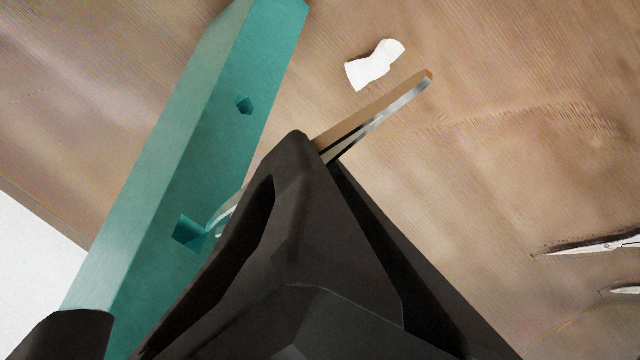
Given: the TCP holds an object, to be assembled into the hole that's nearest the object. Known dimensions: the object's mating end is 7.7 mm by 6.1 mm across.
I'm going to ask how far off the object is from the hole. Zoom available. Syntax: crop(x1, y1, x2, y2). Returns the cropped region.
crop(160, 190, 260, 290)
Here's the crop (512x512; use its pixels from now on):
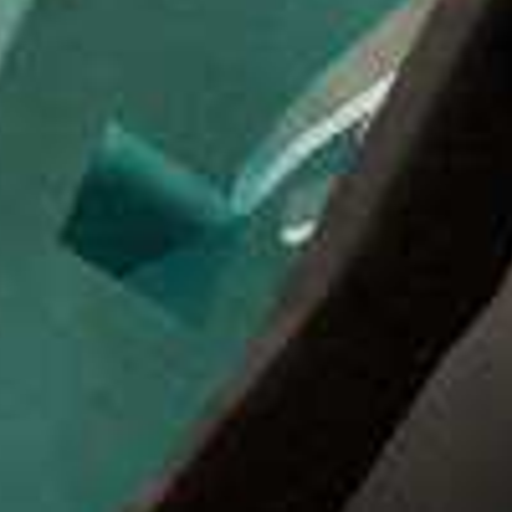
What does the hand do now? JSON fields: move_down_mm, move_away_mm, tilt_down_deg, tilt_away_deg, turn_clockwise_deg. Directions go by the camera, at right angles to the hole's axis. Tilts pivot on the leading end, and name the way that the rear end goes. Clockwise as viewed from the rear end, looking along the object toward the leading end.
{"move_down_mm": -2.0, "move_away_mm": 0.2, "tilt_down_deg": 5, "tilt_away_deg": -3, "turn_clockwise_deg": 4}
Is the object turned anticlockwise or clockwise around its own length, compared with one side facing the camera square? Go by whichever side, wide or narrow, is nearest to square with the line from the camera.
anticlockwise
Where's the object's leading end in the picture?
[266, 207]
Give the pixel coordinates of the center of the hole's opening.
[155, 226]
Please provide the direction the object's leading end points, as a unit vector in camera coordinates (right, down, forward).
[-0.65, 0.44, 0.62]
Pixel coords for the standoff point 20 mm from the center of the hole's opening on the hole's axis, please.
[354, 119]
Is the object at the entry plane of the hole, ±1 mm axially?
no
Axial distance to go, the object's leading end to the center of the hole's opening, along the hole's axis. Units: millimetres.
10 mm
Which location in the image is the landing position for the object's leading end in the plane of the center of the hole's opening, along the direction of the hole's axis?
[168, 258]
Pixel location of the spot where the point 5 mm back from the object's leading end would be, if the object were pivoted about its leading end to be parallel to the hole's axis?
[317, 180]
